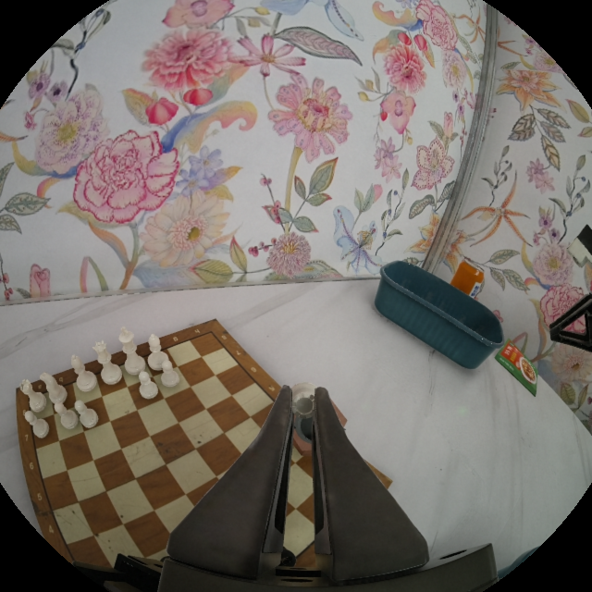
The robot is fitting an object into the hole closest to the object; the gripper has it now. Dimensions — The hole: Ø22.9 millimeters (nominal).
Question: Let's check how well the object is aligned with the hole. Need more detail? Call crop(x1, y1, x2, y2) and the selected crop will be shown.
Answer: crop(250, 340, 380, 470)
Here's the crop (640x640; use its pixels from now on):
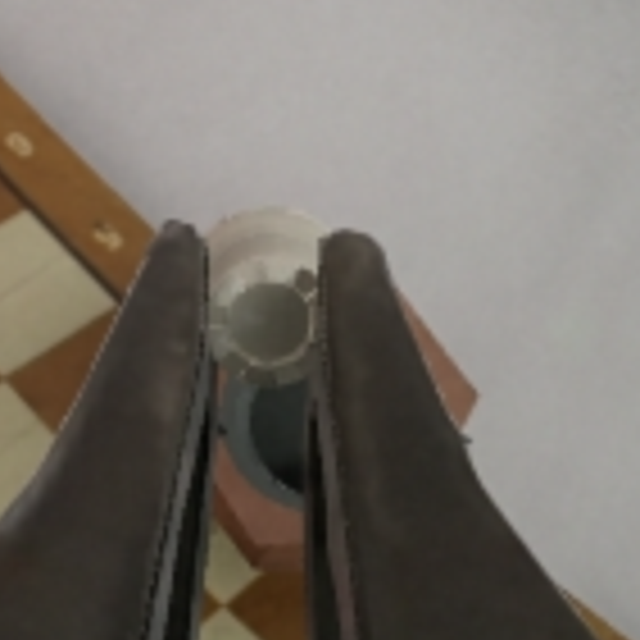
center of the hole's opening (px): (324, 411)
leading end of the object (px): (269, 292)
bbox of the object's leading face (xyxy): [181, 206, 356, 376]
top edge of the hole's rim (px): (322, 327)
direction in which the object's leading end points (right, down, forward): [0.03, 0.32, 0.95]
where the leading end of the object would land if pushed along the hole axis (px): (300, 343)
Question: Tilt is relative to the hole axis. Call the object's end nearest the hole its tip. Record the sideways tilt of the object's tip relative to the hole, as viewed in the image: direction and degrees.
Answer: Left, 6°
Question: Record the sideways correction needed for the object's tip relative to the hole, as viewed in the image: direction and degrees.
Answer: Right, 6°
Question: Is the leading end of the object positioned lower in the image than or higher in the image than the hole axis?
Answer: higher
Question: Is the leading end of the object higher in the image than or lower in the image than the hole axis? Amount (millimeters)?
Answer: 9 mm higher
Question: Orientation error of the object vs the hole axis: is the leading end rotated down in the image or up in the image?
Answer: up
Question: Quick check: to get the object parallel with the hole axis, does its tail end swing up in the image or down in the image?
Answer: up
